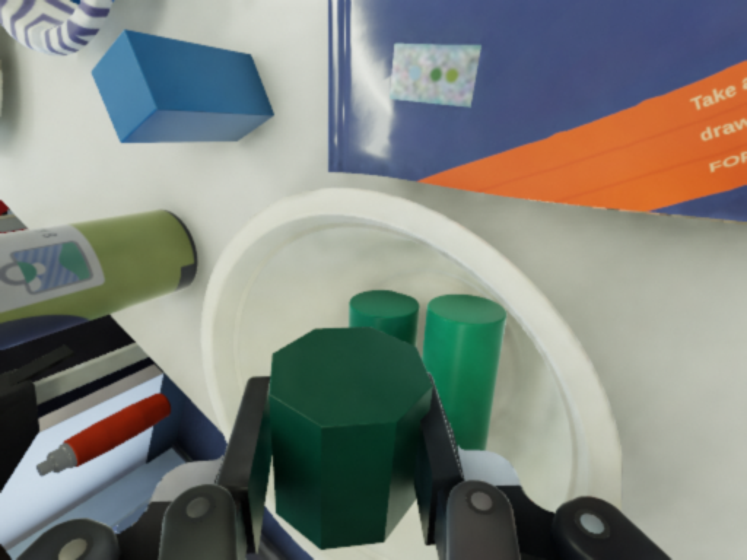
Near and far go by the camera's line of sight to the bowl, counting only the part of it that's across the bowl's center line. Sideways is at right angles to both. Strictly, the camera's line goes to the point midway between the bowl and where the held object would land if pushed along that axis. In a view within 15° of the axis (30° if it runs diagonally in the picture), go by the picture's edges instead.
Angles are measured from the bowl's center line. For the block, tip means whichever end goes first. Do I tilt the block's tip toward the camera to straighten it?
No.

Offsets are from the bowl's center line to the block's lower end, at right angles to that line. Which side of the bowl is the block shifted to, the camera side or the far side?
The camera side, 25 mm.

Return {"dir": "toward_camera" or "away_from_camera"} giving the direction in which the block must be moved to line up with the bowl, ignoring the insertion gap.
{"dir": "away_from_camera"}

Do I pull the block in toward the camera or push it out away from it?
Push it out away from the camera, 25 mm.
